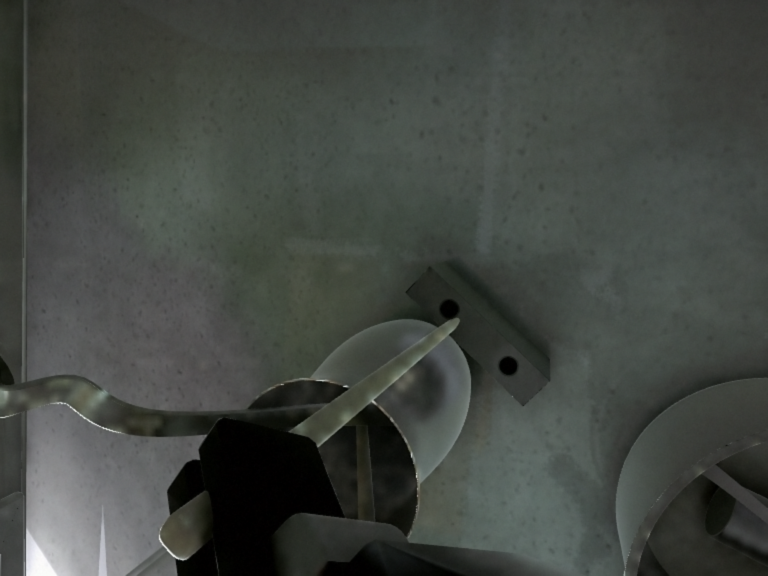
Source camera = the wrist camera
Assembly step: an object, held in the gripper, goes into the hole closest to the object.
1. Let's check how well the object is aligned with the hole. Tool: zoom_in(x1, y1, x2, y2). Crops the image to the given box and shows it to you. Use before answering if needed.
zoom_in(410, 260, 510, 360)
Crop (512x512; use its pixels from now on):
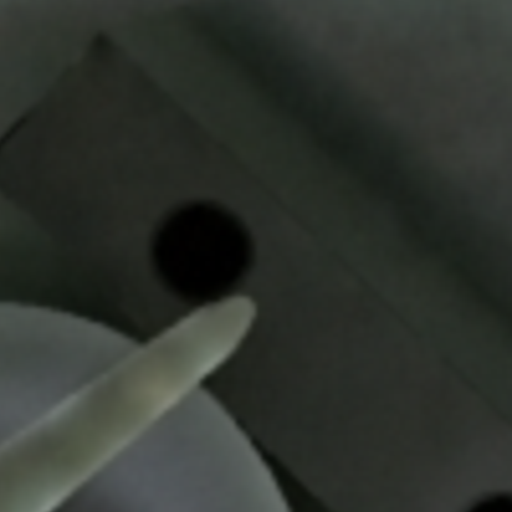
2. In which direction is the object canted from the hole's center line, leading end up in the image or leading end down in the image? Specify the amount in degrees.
1° down
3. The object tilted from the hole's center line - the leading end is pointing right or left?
Right
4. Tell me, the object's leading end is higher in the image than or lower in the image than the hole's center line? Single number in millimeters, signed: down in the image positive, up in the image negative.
4.3
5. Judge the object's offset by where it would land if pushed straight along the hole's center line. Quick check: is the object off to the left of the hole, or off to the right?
It's off to the right.
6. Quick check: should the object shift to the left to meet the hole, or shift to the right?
It should shift to the left.
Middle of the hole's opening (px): (200, 252)
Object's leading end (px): (244, 308)
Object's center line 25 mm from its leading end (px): (196, 345)
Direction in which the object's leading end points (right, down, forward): [0.30, -0.09, 0.95]
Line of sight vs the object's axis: 13°
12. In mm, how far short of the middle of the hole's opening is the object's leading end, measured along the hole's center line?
Can't tell exactly when looking along the axis: roughly 0 to 28 mm. A look from the side would help.
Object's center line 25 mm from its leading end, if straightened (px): (204, 348)
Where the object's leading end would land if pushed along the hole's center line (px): (257, 294)
